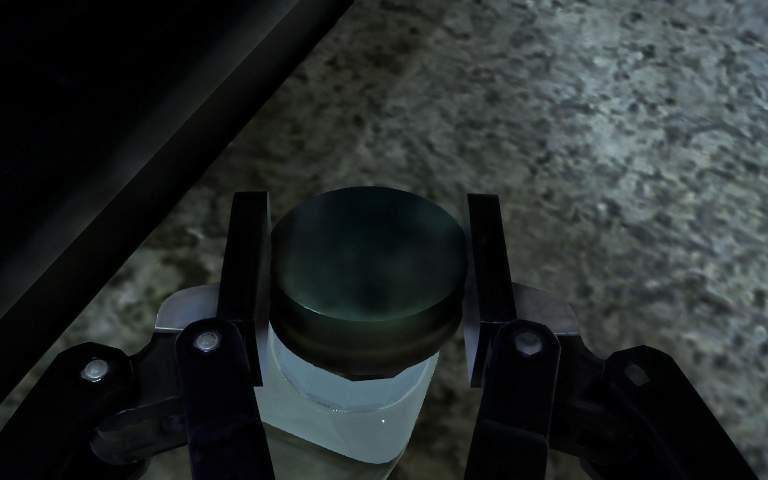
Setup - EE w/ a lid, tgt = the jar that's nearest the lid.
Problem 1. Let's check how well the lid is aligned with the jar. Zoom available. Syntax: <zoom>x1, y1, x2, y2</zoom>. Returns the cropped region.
<zoom>210, 160, 530, 480</zoom>
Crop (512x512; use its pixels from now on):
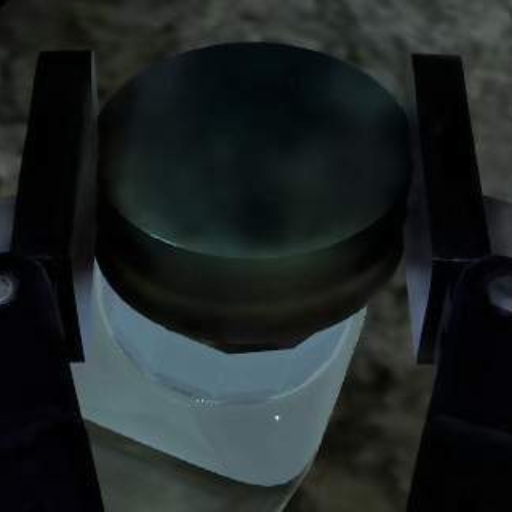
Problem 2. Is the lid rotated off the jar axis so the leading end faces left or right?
Right
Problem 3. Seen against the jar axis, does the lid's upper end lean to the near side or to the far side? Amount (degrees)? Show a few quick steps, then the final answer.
Leading end at [249, 222]
10 mm back along its center line: [250, 169]
If it were straight, that would be at [262, 181]
The difference has a component of 9.2 px to the far side
At about 5.87 px/mm, that's 9.2 / 5.87 = 1.6 mm
Its upper end leans asin(1.6 / 10) = 9° that way, so its leading end points to the near side
Final answer: Far side, 9°
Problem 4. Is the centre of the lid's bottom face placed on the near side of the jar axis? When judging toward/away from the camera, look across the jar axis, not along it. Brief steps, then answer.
Leading end at [249, 222], jar at [238, 245]
Gap along the axis ≈ 10.8 mm
Pushed straight on, it lands at [236, 262]
Its miss has a component of 16.8 px to the near side
Scale that way ≈ 5.65 px/mm
Offset = 16.8 / 5.65 = 3.0 mm
Final answer: Yes
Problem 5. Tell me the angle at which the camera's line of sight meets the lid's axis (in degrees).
46°
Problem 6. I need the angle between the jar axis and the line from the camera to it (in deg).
34°
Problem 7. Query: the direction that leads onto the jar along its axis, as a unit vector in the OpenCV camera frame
[-0.20, 0.61, 0.77]
